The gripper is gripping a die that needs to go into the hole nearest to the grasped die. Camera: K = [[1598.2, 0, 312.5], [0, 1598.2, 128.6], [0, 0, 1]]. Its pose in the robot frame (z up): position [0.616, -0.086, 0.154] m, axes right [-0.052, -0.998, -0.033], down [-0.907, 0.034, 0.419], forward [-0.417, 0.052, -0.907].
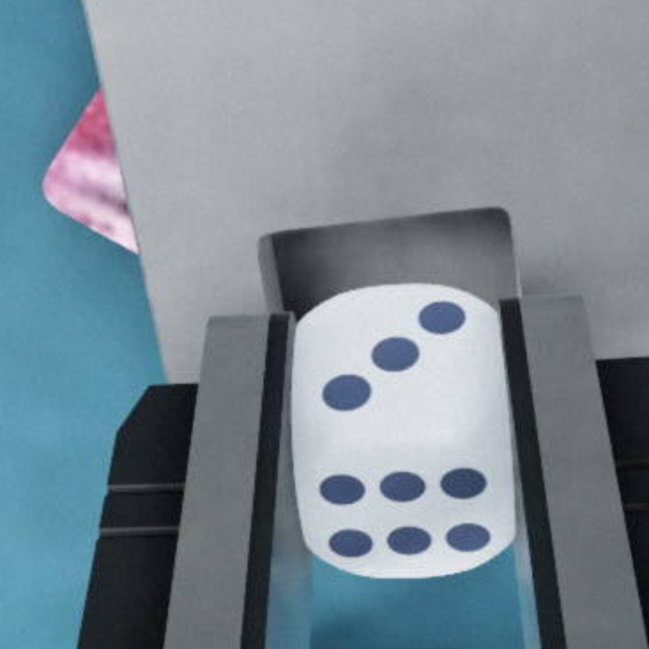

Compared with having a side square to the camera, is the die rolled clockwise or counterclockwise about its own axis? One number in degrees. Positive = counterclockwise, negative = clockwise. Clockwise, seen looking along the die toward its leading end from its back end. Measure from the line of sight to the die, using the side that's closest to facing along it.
2

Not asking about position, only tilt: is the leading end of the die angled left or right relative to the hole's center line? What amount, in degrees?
left, 1 degree

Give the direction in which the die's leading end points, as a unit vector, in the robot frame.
[0.22, 0.02, -0.98]

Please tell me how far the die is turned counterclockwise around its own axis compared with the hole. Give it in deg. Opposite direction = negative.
-2

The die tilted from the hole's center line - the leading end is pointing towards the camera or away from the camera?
towards

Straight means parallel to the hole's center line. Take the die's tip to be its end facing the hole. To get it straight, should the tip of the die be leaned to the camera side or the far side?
Lean it 12° to the far side.

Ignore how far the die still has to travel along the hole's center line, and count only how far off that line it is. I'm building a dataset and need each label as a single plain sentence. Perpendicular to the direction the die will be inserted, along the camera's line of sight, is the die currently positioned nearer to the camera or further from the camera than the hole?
It is positioned nearer to the camera.

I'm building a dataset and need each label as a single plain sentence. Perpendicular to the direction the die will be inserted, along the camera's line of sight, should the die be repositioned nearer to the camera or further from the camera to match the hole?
It should be repositioned further from the camera.

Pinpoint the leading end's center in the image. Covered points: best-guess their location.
(399, 351)

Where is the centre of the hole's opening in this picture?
(397, 328)

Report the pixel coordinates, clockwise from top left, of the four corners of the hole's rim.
(252, 234), (511, 203), (535, 418), (292, 444)

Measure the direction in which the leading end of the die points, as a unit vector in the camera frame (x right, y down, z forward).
[0.00, -0.60, 0.80]

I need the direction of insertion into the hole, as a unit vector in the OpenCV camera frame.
[0.03, -0.42, 0.91]

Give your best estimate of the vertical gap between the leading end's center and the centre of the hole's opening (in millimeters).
8.7 mm
